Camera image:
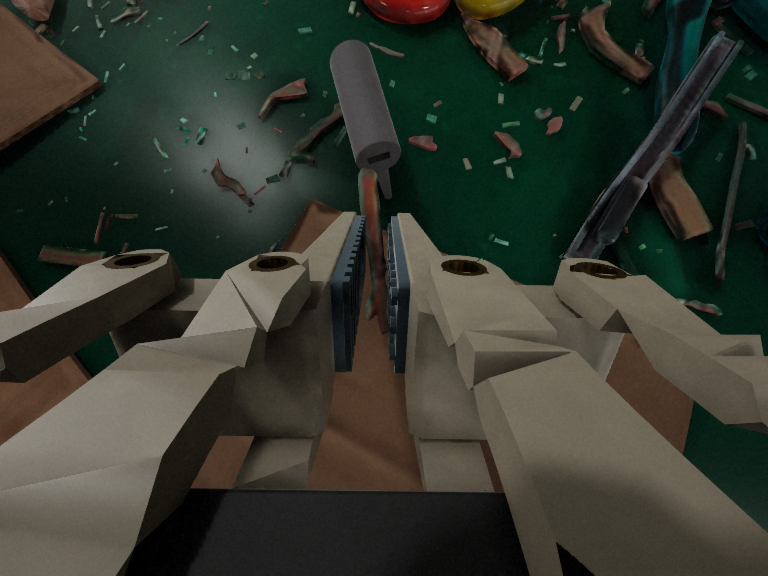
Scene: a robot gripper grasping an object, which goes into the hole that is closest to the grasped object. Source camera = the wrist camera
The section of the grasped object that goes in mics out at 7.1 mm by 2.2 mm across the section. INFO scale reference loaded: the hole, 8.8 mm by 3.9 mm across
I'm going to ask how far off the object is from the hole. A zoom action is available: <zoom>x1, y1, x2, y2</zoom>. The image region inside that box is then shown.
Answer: <zoom>260, 80, 430, 250</zoom>
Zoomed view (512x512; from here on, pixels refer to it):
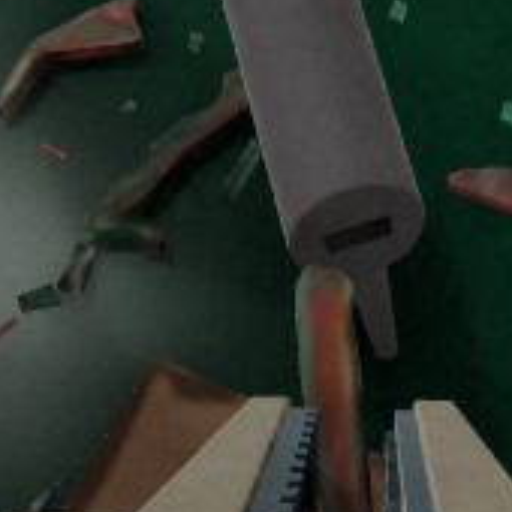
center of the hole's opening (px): (357, 235)
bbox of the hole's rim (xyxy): [321, 214, 392, 255]
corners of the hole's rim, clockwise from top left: (321, 236), (389, 214), (392, 234), (326, 255)
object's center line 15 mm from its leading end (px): (333, 392)
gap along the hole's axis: 8.3 mm
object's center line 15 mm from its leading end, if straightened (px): (350, 379)
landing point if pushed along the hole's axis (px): (303, 206)
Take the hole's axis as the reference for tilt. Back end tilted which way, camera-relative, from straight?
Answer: Away from the camera.
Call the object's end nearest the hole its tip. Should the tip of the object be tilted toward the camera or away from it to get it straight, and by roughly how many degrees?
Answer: Away from the camera, 10°
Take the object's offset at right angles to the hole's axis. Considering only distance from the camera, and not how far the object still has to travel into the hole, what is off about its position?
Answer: It is too close to the camera
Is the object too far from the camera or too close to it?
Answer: Too close to the camera, by 8.2 mm.
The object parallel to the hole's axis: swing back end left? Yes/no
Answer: no
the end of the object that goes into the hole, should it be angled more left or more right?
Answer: left
